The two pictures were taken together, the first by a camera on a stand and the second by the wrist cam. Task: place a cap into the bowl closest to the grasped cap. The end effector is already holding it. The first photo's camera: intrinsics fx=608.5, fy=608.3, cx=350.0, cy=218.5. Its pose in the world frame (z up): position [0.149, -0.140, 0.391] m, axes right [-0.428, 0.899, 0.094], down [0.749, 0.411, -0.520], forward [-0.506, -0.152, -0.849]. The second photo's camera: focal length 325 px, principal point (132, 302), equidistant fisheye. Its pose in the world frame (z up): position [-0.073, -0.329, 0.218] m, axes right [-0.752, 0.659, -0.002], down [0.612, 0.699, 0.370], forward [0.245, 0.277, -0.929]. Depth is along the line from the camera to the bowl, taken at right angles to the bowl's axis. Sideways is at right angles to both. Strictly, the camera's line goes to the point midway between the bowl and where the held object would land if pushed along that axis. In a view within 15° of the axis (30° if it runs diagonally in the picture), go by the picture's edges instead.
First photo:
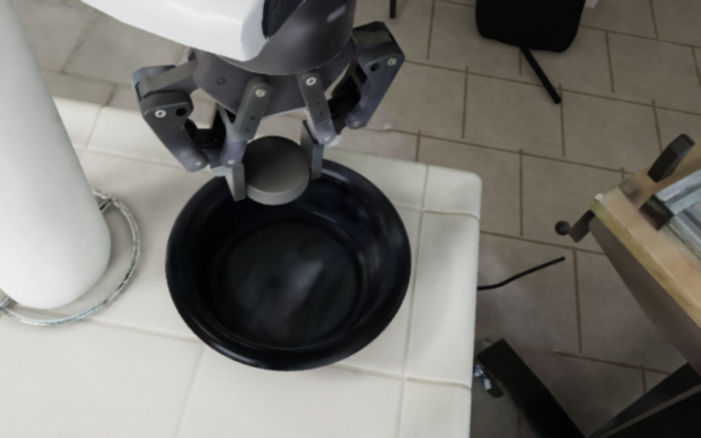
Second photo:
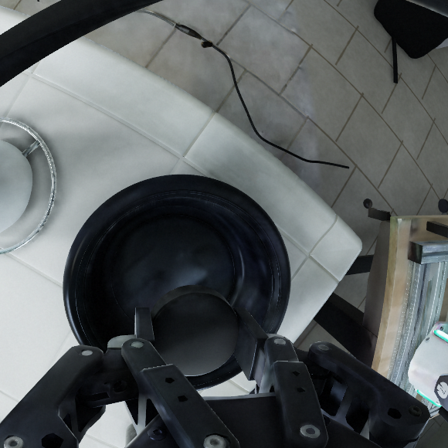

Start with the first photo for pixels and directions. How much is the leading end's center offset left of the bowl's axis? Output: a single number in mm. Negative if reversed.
11
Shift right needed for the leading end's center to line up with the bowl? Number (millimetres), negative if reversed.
11
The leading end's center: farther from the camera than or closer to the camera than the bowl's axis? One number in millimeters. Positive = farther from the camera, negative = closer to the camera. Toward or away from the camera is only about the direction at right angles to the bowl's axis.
11
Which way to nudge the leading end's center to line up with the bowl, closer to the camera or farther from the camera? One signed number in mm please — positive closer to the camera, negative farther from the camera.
11
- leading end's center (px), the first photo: (273, 175)
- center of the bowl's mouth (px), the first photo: (289, 247)
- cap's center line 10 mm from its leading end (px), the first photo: (273, 166)
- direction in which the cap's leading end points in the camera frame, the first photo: [-0.10, 0.52, 0.85]
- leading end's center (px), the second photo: (190, 326)
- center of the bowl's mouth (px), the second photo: (182, 298)
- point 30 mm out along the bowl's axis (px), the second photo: (188, 314)
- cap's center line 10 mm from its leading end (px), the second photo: (194, 335)
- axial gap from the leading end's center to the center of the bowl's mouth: 77 mm
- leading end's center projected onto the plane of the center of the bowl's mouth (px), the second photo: (173, 280)
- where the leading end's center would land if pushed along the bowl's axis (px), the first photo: (274, 235)
